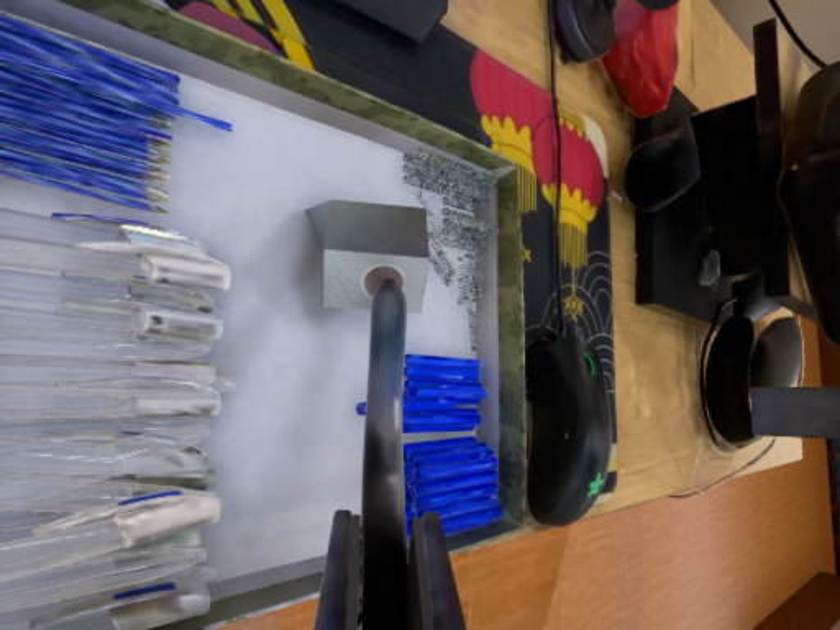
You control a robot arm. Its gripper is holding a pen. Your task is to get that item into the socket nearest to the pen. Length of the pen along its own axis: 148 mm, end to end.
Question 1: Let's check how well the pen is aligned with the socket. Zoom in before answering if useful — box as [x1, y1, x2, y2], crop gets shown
[280, 210, 490, 420]
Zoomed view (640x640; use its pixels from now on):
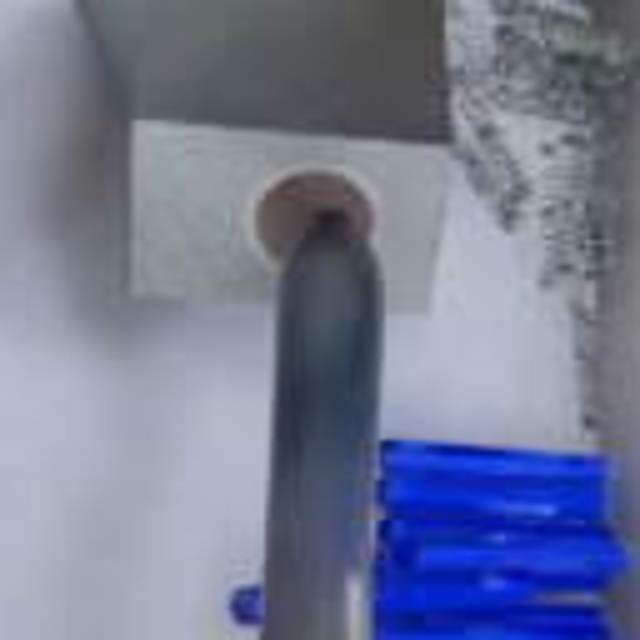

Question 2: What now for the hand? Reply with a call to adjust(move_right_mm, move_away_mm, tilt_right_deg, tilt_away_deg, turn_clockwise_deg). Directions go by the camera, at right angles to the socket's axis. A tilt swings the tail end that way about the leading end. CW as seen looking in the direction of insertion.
adjust(-2.2, 6.9, 0, -9, 0)

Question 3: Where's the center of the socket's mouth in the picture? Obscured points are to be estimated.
(313, 222)

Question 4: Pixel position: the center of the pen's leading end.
(331, 223)

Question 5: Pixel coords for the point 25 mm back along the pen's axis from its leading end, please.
(327, 377)

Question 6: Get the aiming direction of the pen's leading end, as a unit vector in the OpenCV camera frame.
[-0.02, -0.74, 0.67]

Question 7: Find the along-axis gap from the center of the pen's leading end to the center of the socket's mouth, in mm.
9.4

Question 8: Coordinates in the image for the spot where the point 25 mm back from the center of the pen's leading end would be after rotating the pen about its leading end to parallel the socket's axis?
(328, 353)

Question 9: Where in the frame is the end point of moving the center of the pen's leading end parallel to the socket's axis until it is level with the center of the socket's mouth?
(331, 179)

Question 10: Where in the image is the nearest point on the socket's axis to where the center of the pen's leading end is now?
(312, 266)

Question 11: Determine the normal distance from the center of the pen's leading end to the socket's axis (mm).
7.2
